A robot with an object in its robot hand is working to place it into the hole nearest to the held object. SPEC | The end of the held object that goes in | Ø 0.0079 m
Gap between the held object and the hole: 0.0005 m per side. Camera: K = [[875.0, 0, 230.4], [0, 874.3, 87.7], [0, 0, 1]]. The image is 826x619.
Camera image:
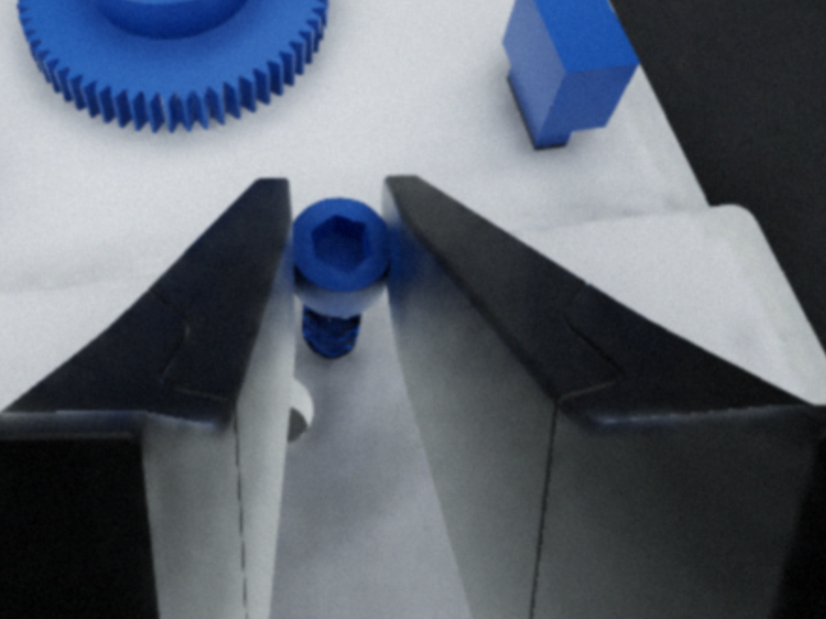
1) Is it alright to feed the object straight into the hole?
No. Shift the object 6 mm to the left and 11 mm nearer to the camera. Then push it straight in.
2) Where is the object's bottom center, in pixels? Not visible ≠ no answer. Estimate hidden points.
(329, 331)
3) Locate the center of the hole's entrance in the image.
(279, 408)
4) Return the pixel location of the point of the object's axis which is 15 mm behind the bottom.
(335, 287)
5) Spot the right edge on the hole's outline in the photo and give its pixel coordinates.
(312, 411)
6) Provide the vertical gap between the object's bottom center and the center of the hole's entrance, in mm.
2 mm
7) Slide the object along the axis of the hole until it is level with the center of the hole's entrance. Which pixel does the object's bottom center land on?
(329, 335)
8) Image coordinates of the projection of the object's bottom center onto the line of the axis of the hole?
(279, 404)
